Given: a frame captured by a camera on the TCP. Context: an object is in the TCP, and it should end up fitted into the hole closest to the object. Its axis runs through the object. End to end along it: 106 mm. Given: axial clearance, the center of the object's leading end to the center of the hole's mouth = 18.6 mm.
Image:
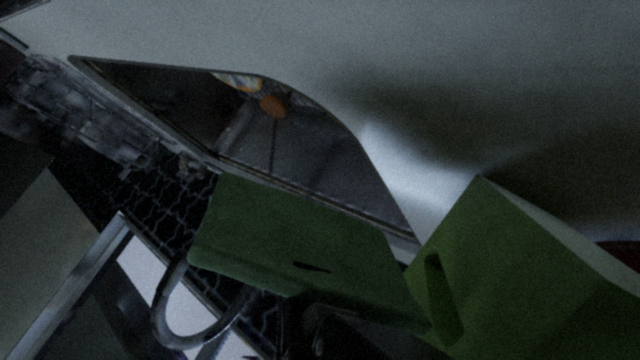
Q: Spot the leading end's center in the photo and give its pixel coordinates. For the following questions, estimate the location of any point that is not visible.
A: (398, 275)
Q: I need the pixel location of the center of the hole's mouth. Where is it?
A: (437, 289)
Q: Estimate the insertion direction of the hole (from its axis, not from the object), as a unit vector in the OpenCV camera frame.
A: [0.86, 0.50, -0.07]
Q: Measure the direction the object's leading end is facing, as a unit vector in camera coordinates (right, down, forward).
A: [0.89, 0.36, 0.26]
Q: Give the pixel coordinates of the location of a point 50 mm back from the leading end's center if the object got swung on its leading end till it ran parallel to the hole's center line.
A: (318, 228)
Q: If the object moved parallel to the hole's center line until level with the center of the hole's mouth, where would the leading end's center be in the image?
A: (429, 294)
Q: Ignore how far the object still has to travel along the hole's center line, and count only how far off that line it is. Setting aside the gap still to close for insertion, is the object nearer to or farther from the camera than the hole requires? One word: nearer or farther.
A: farther
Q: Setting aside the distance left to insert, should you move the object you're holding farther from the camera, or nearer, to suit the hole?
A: Nearer
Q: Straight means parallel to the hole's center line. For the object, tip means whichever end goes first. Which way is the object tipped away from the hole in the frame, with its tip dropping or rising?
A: rising
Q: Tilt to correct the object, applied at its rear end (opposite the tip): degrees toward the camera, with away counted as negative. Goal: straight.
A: -18°
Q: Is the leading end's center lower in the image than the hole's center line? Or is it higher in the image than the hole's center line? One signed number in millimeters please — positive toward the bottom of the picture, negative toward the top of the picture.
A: 3.9
